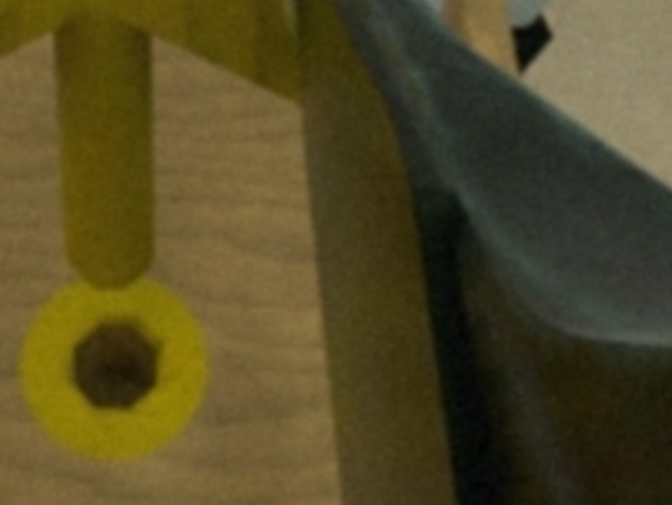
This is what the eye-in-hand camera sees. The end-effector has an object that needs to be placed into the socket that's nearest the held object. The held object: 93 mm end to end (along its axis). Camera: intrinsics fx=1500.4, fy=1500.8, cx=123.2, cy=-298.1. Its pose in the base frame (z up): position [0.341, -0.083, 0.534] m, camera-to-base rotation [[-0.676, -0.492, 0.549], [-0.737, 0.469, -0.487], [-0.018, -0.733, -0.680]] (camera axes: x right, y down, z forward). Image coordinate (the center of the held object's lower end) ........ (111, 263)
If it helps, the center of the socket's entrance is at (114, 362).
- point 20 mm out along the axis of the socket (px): (110, 289)
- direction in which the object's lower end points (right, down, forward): [0.02, 0.89, 0.47]
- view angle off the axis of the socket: 23 deg
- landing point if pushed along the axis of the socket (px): (117, 383)
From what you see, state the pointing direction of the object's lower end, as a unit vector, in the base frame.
[-0.19, 0.17, -0.97]
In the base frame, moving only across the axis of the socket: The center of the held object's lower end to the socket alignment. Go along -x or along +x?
+x
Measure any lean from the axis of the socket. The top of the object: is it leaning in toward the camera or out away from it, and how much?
Out away from the camera, 15 degrees
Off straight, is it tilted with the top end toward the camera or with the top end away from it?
Top away
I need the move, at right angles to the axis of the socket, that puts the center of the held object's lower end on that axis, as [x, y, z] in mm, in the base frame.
[2.2, -1.5, 0.0]
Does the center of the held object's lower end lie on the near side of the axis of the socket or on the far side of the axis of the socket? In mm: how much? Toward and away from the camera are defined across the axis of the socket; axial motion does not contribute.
near side, 2.7 mm
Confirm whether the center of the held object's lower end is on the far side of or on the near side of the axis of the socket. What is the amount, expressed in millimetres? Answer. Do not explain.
near side, 2.7 mm
